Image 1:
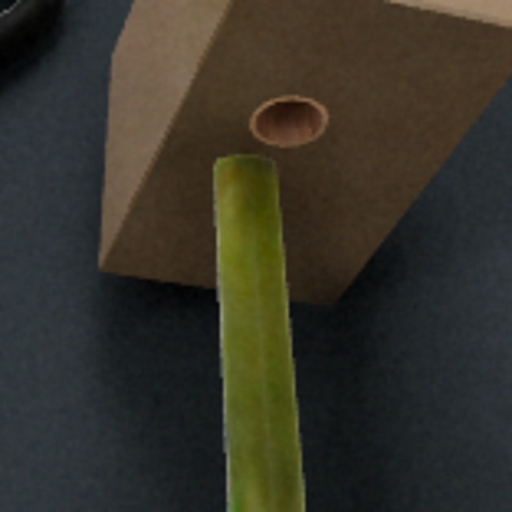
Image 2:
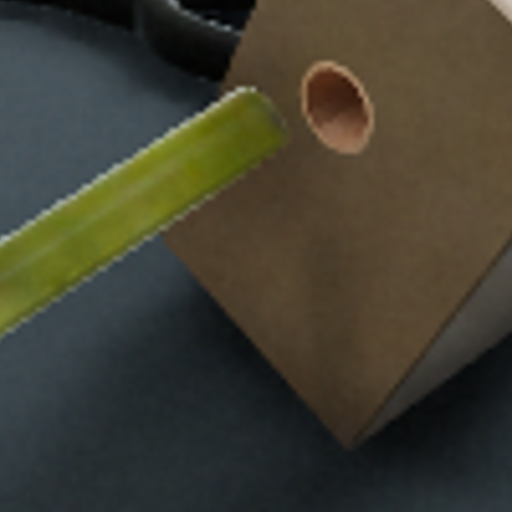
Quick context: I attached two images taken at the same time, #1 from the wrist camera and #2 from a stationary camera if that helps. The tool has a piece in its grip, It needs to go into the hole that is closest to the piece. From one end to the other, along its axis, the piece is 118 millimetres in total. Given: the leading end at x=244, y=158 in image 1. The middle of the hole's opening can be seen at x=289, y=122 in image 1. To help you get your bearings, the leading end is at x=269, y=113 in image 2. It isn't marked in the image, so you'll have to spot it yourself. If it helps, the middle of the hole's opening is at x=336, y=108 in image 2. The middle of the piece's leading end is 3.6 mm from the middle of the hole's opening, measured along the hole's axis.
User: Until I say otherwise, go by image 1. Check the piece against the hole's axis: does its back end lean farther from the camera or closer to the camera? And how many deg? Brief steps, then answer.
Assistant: If it were straight, the piece would be seen about 56° from end-on
It's seen about 63° from end-on
Its back end leans 63 - 56 = 7° farther from the camera, so its leading end points closer to the camera
Final answer: 7° farther

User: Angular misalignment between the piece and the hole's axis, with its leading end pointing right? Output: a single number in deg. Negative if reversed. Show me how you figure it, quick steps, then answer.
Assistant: Leading end at x=244, y=158
30 mm back along its center line: x=259, y=436
If it were straight, that would be at x=260, y=422
The difference has a component of 2.8 px left
At about 9.97 px/mm, that's 2.8 / 9.97 = 0.3 mm
Its back end leans asin(0.3 / 30) = 1° that way, so its leading end points right
Final answer: 1

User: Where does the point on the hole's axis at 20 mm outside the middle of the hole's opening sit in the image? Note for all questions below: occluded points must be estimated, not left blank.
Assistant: x=305, y=277

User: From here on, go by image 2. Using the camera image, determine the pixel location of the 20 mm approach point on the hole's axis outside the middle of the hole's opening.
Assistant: x=190, y=189

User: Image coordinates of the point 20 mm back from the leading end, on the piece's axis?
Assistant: x=122, y=212

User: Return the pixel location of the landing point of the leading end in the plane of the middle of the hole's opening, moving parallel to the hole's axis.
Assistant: x=293, y=99

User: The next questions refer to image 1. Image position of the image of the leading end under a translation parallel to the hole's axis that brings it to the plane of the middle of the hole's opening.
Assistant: x=242, y=133
